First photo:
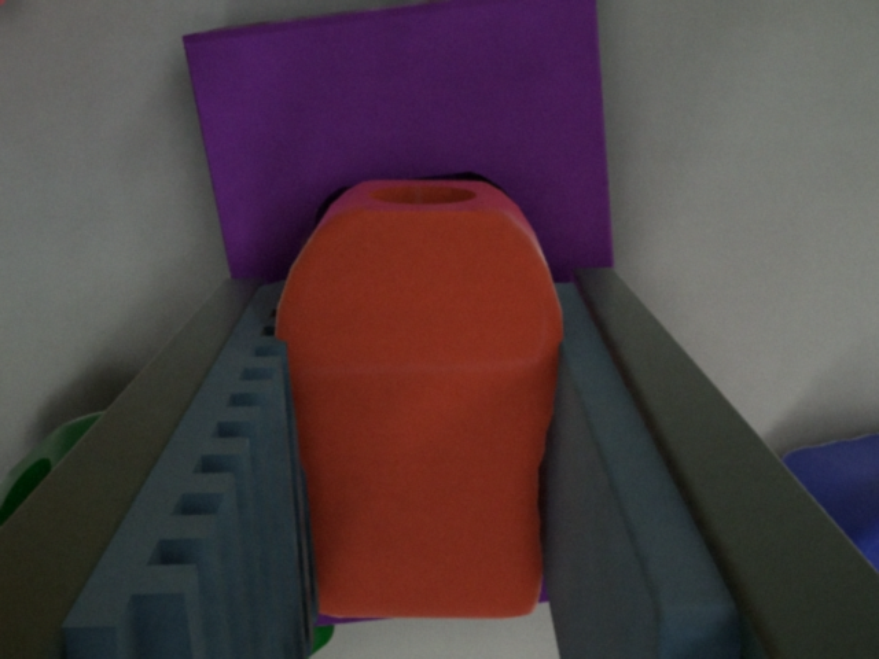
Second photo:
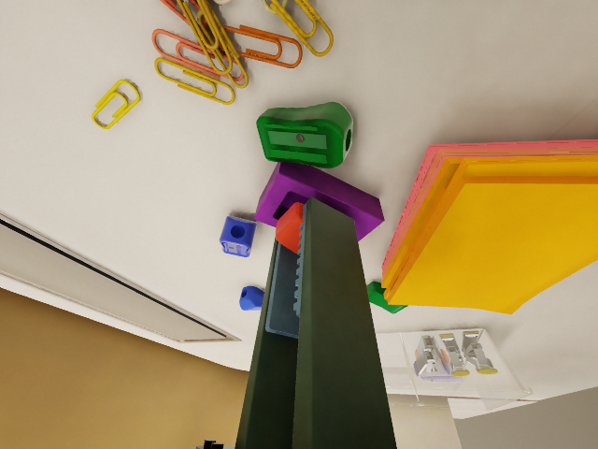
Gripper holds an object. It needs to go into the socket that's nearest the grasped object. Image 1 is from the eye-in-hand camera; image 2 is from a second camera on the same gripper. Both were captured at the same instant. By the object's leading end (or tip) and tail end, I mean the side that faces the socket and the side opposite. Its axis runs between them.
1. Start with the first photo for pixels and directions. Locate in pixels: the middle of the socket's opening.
(432, 376)
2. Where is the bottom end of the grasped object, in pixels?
(424, 381)
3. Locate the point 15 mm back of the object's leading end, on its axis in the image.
(419, 455)
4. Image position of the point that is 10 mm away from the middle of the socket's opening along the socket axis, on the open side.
(431, 422)
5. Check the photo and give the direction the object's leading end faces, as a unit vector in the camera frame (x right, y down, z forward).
[0.01, -0.30, 0.95]
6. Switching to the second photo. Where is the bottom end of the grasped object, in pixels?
(315, 226)
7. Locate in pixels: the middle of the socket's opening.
(312, 218)
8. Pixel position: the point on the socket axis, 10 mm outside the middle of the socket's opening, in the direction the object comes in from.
(312, 233)
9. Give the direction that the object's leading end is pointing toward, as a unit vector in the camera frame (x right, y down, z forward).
[0.03, -0.76, 0.65]
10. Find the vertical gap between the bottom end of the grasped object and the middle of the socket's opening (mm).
5.2 mm
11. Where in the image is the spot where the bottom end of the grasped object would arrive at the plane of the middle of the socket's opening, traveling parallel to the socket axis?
(315, 218)
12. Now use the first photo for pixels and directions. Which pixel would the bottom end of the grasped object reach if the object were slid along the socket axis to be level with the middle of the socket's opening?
(425, 359)
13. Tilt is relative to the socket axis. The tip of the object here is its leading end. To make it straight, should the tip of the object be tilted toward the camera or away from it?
The tip should be tilted 2° toward the camera.
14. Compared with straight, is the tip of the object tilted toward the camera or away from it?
The tip is tilted 2° away from the camera.
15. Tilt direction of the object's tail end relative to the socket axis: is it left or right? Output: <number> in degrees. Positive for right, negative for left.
-1
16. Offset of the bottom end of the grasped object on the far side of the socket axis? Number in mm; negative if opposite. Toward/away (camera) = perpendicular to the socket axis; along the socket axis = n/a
-1.6
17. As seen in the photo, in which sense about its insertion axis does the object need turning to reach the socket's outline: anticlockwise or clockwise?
anticlockwise
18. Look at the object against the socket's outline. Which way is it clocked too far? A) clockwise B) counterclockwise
A
